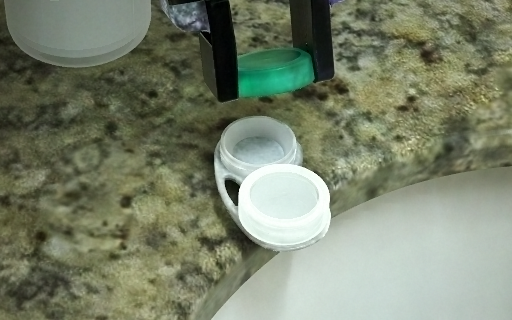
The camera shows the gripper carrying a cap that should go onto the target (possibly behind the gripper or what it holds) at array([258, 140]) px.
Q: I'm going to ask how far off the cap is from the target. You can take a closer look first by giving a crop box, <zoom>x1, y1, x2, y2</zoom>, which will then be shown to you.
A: <zoom>150, 40, 360, 250</zoom>
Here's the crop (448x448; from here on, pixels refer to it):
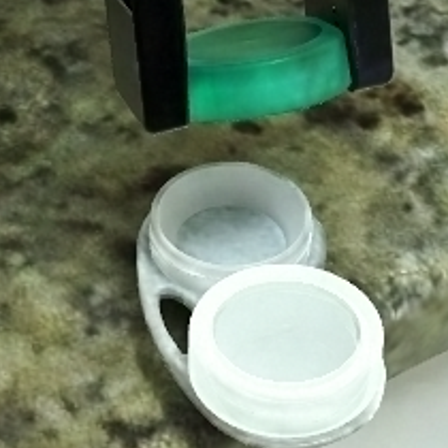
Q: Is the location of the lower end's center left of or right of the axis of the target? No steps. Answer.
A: right
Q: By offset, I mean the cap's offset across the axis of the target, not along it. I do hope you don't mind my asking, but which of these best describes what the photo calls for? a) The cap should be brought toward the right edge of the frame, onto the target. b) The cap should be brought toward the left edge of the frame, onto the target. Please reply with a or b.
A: b
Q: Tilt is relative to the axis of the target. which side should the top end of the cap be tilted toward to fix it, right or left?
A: right
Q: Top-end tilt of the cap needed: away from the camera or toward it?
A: The top end needs tilting 25.8° toward the camera.
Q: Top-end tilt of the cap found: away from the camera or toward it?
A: The top end is tilted 25.8° away from the camera.
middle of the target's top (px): [230, 213]
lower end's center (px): [257, 94]
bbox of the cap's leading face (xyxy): [163, 67, 352, 122]
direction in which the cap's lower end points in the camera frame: [0.15, 0.94, 0.30]
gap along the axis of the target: 24.0 mm
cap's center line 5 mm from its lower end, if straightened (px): [258, 70]
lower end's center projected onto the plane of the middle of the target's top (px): [254, 204]
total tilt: 27.5°
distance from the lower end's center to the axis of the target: 4.5 mm
